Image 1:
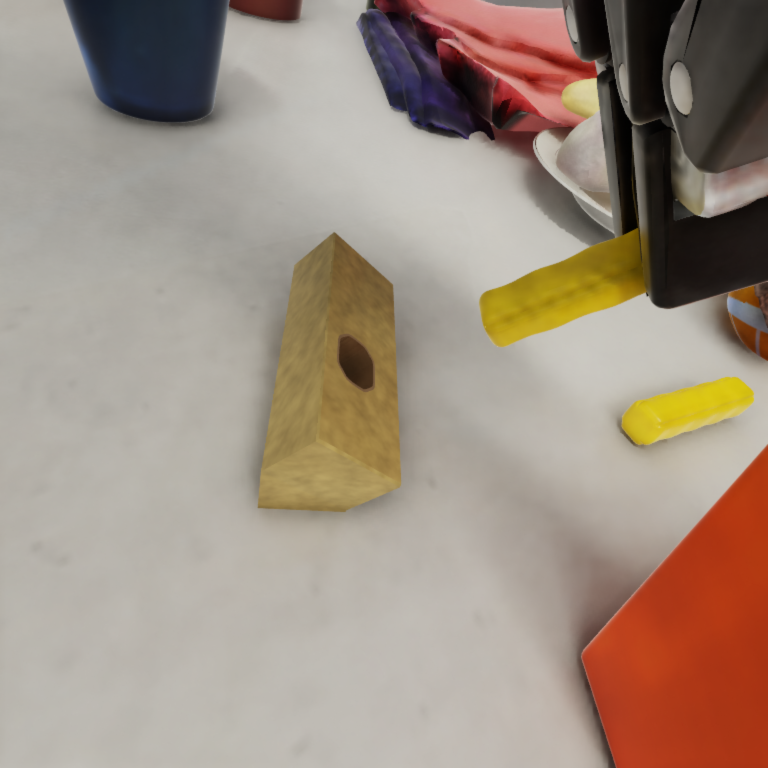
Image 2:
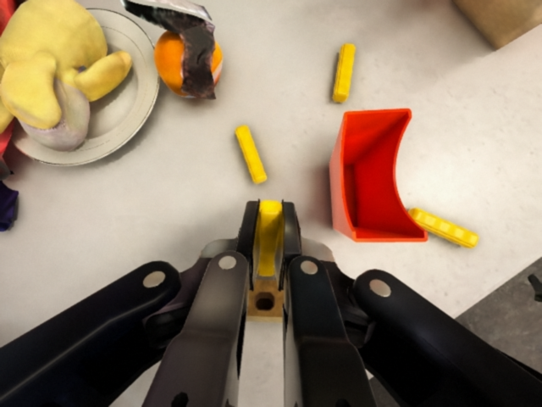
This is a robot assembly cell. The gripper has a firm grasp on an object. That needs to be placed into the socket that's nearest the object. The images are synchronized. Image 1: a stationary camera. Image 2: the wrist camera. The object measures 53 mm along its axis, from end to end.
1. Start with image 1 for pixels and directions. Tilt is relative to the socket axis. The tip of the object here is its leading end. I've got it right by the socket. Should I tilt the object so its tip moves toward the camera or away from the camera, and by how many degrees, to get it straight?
Tip away from the camera, 7°

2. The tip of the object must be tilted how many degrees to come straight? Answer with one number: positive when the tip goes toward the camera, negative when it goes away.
-7°

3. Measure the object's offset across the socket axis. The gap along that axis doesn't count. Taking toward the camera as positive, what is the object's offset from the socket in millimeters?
-6.4 mm

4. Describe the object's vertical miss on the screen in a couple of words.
Too far down

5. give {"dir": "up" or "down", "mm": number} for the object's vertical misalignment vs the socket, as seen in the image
{"dir": "down", "mm": 7.6}

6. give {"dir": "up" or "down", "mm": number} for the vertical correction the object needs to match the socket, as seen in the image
{"dir": "up", "mm": 7.6}

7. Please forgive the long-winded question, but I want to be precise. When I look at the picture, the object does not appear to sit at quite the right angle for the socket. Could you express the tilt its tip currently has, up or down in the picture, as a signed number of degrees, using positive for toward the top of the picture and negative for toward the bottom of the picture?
+9°

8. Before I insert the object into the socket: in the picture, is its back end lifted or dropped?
Dropped
